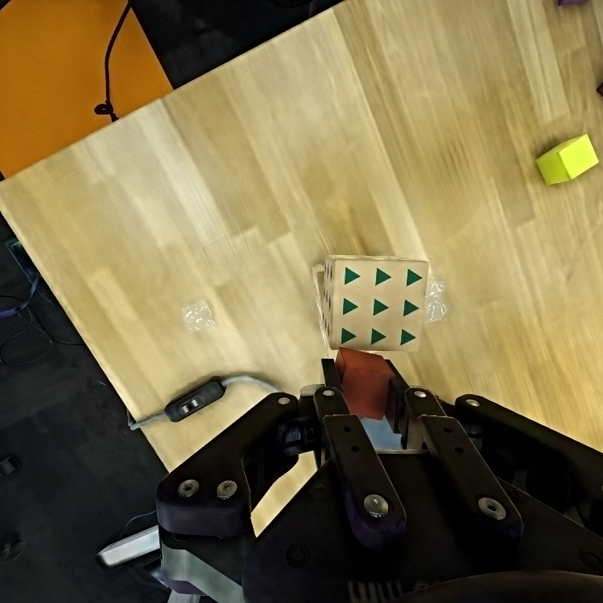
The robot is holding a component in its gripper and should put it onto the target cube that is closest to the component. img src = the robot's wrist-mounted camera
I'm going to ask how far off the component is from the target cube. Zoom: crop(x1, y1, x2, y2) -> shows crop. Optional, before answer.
crop(260, 170, 580, 490)
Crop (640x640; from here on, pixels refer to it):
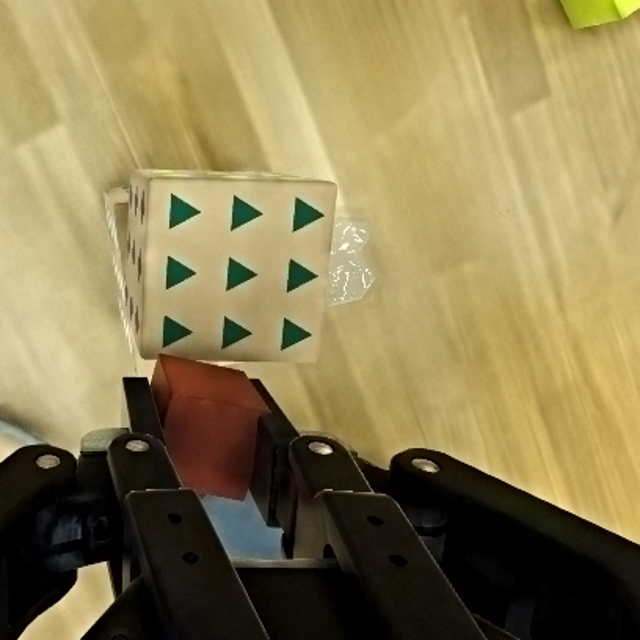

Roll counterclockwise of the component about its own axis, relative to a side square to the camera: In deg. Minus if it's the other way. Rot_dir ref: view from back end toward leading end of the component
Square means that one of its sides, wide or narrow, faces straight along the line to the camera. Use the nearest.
-35

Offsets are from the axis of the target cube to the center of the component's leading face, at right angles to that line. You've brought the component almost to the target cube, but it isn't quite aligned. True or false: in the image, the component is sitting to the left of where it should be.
True

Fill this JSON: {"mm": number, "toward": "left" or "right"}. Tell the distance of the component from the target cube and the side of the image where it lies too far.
{"mm": 13.7, "toward": "left"}

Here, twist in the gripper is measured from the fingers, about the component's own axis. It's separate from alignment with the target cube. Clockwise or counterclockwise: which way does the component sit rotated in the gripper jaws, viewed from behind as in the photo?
Clockwise

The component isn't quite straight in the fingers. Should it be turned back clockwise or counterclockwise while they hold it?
It should be turned back counterclockwise, 12 degrees.

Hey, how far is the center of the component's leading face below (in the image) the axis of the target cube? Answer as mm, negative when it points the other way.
35.5

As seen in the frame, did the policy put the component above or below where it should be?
Below

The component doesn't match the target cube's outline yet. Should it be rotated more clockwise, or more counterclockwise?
It should be rotated more counterclockwise.

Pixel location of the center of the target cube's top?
(237, 274)

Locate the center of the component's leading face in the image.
(190, 401)

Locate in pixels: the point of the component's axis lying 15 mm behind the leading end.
(200, 427)

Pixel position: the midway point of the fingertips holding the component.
(189, 409)

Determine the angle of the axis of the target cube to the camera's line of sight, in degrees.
20

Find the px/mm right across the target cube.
3.5

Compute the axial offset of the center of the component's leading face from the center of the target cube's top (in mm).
6.8

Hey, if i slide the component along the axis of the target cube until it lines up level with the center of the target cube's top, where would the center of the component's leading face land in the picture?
(185, 391)
